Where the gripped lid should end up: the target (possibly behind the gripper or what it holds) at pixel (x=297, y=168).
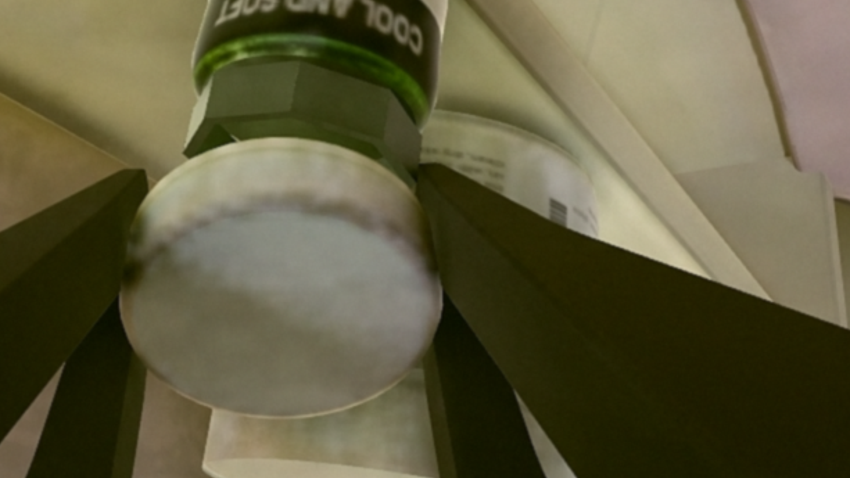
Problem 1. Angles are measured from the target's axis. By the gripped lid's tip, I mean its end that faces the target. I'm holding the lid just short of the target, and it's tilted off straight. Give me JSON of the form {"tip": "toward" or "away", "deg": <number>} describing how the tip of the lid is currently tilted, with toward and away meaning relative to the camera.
{"tip": "away", "deg": 27}
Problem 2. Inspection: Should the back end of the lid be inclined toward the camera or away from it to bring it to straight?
The back end should be inclined 27° away from the camera.
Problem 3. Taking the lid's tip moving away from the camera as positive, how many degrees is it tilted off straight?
27°
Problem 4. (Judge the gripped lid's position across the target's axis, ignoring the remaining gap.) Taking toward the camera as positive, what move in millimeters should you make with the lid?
-4 mm
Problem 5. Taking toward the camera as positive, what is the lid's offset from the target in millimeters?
4 mm
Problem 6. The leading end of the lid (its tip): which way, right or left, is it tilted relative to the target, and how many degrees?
Left, 7°
